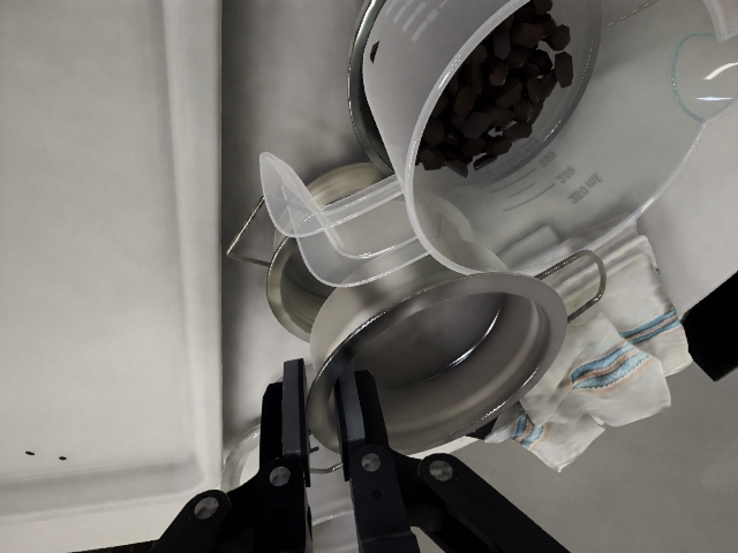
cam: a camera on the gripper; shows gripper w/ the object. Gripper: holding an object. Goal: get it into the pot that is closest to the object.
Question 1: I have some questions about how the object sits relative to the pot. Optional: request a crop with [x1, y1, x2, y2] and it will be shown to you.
[200, 50, 570, 420]
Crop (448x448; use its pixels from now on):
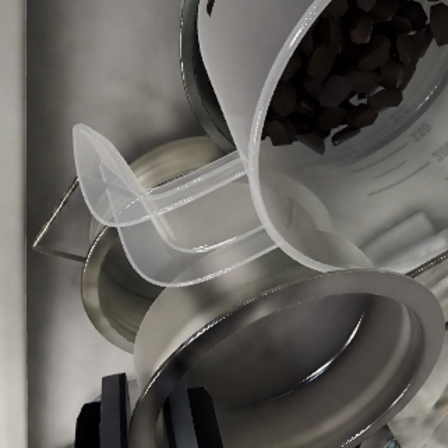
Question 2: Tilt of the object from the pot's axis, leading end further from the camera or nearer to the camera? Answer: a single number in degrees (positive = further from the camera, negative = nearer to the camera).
1
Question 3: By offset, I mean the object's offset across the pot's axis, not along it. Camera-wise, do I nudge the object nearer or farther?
farther
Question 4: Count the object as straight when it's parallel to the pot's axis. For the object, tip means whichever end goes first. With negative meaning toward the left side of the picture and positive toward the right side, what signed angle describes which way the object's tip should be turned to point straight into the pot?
+5°
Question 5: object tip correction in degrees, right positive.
5
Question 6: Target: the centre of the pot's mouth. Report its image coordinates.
(213, 281)
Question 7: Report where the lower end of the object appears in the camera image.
(256, 330)
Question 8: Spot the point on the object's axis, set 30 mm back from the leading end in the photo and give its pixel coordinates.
(295, 402)
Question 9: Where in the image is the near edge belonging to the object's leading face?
(225, 241)
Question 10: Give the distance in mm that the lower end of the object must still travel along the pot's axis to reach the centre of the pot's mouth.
30 mm
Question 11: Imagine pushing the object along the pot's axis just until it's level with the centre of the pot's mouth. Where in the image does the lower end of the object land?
(232, 270)
